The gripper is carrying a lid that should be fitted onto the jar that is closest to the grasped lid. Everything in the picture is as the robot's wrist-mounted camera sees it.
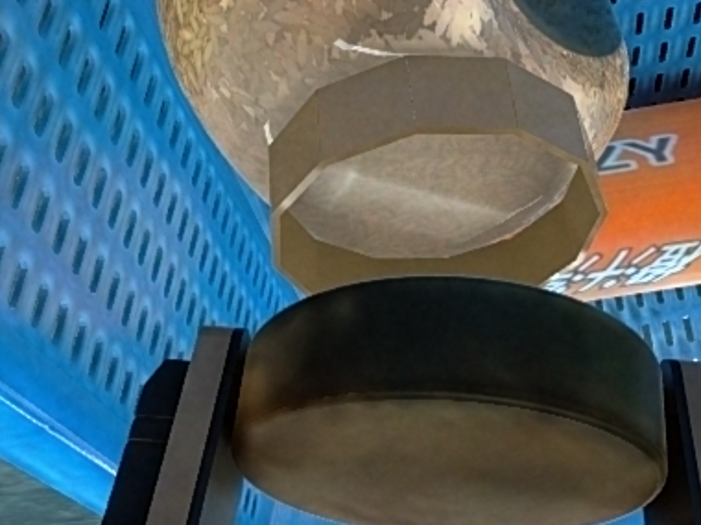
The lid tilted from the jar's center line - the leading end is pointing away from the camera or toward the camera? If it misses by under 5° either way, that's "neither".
neither
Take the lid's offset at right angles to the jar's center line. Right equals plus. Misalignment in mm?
-1 mm
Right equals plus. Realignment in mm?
1 mm
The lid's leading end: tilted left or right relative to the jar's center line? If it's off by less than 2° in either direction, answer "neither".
Right
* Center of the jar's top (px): [437, 240]
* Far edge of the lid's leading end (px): [461, 452]
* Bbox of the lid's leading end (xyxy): [248, 271, 661, 452]
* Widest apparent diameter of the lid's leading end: 414 px
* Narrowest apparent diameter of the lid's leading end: 180 px
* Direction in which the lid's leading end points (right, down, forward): [0.06, -0.89, 0.44]
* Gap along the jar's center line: 27 mm
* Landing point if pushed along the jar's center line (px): [433, 242]
